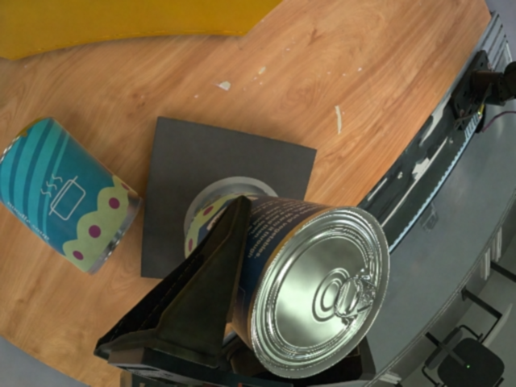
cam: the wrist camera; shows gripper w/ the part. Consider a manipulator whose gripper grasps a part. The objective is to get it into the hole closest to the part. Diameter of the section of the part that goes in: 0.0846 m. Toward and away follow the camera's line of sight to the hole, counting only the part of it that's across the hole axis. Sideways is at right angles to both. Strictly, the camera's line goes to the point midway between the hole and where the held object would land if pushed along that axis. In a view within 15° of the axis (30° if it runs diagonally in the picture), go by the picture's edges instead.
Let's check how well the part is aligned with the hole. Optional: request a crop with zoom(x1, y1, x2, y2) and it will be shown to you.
zoom(70, 77, 380, 387)
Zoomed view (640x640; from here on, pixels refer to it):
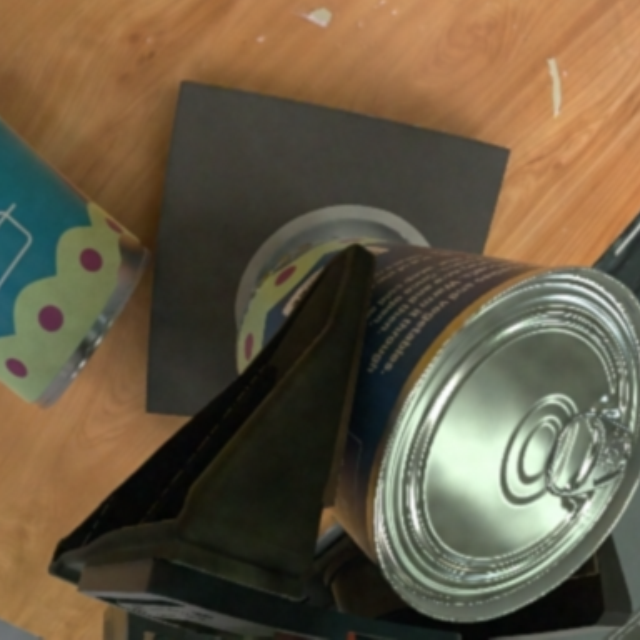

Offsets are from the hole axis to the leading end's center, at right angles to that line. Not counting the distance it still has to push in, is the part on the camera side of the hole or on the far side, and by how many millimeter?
On the camera side, 7 mm.

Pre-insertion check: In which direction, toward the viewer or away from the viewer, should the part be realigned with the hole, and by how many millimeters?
Away from the viewer, 7 mm

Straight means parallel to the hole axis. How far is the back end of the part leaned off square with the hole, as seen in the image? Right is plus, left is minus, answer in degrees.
15°

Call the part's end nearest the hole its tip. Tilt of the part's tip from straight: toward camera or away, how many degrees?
Away, 7°

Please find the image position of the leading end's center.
[342, 344]

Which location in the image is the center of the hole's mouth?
[343, 310]

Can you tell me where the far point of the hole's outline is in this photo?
[380, 377]

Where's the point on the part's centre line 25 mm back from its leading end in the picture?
[371, 361]

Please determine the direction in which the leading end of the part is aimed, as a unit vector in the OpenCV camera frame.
[-0.48, -0.07, 0.88]

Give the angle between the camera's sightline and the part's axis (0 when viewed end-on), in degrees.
28°

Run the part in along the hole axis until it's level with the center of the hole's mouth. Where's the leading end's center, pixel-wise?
[322, 305]
